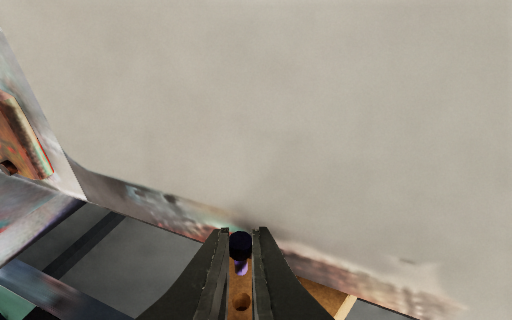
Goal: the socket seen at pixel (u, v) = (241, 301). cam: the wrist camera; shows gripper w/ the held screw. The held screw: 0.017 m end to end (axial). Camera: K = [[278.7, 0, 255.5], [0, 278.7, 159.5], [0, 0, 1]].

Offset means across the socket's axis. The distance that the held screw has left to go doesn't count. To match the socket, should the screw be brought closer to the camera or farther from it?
Closer
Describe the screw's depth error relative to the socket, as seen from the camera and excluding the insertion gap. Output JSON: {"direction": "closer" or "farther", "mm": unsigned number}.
{"direction": "farther", "mm": 8.2}
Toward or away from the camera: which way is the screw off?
Away from the camera
